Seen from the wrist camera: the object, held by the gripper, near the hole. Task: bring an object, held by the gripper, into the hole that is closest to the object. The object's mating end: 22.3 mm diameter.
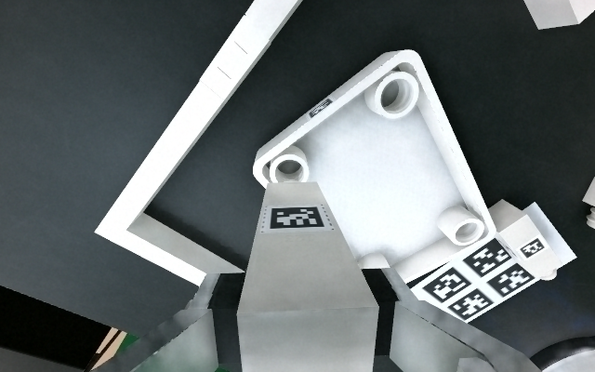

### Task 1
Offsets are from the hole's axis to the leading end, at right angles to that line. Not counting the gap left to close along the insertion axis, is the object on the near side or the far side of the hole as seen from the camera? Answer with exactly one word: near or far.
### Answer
far

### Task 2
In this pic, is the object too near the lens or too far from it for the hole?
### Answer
Too far

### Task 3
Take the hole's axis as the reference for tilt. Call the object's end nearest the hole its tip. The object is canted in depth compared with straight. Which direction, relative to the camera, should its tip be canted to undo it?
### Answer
Toward the camera

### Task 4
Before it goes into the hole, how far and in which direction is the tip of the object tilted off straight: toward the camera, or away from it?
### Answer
10° away from the camera
